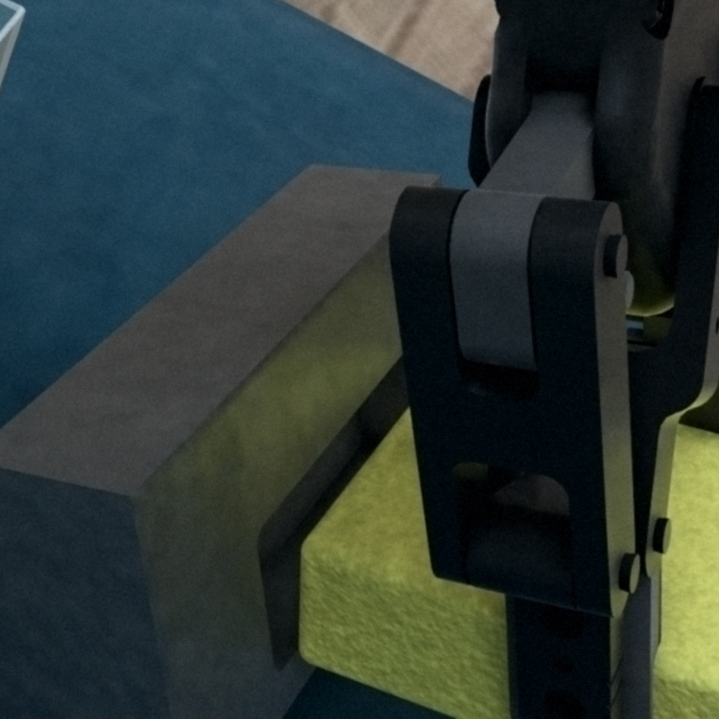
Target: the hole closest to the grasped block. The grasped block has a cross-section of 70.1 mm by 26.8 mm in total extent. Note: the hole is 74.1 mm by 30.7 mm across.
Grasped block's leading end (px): (376, 494)
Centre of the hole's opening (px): (355, 489)
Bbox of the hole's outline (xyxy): [255, 328, 433, 679]
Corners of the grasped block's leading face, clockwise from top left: (446, 352), (438, 457), (293, 661), (296, 542)
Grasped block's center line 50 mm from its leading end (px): (639, 576)
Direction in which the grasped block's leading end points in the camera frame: [-0.88, -0.21, 0.42]
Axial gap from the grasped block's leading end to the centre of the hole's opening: 3.9 mm
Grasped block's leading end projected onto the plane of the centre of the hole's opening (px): (357, 490)
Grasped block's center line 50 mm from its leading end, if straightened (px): (641, 547)

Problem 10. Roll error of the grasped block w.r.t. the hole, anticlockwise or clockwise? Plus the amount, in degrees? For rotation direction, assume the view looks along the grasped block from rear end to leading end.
Clockwise, 1.3°

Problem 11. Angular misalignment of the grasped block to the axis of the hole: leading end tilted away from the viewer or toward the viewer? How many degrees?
Toward, 4.7°

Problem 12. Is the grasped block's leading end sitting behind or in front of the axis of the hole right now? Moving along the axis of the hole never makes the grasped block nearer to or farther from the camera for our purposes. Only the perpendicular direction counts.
Behind

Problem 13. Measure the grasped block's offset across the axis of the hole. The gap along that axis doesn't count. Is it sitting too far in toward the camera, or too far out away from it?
Too far out away from it
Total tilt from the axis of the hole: 7.3°
